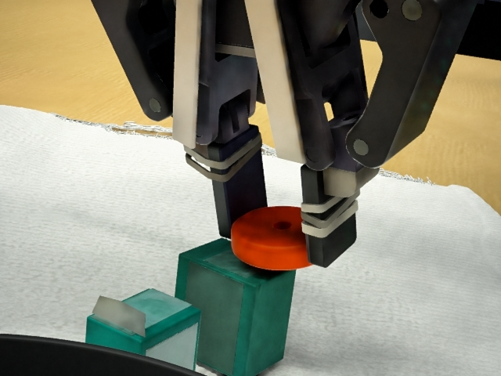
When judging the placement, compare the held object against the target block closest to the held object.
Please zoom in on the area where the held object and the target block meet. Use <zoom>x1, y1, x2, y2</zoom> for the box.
<zoom>150, 76, 450, 376</zoom>
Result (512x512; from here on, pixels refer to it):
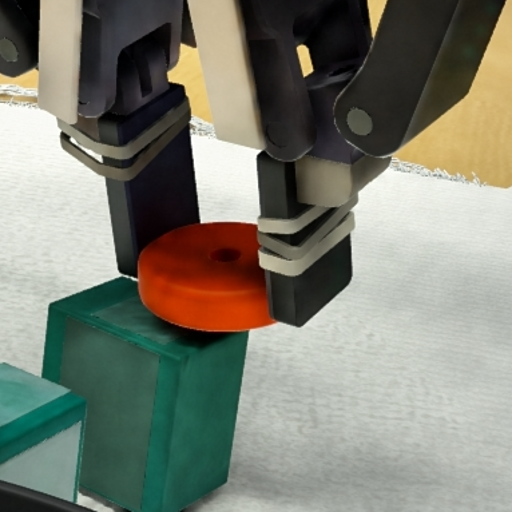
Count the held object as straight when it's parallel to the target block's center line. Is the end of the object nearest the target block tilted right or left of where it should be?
right
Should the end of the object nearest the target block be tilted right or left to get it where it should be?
left
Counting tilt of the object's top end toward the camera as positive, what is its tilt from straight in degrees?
5°
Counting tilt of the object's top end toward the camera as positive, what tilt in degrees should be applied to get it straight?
-5°
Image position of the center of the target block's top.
[150, 309]
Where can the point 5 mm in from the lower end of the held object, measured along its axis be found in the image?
[225, 272]
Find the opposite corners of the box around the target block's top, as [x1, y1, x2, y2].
[48, 270, 252, 353]
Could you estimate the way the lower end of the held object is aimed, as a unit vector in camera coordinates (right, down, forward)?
[0.02, 0.92, 0.39]
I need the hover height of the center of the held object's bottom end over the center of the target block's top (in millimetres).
5.5 mm
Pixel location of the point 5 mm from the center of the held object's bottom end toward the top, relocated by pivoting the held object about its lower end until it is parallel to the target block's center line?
[228, 272]
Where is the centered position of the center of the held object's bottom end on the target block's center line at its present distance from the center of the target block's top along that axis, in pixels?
[153, 285]
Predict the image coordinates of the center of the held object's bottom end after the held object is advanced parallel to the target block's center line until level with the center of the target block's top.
[222, 318]
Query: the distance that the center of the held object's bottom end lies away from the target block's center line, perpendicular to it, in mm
15.1 mm
